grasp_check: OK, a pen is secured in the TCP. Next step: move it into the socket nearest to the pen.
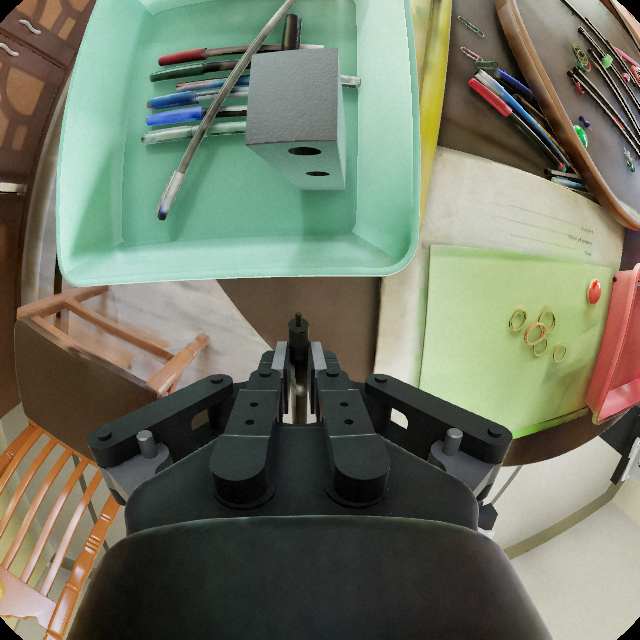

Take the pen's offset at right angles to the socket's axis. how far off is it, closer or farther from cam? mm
farther, 4.4 mm

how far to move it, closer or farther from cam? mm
closer, 4.4 mm

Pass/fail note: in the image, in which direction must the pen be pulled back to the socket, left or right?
Right

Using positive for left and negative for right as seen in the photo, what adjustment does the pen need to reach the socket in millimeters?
-1.7 mm

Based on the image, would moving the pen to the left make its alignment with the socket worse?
Yes

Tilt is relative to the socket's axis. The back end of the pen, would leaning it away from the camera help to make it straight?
No

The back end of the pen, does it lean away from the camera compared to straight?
Yes
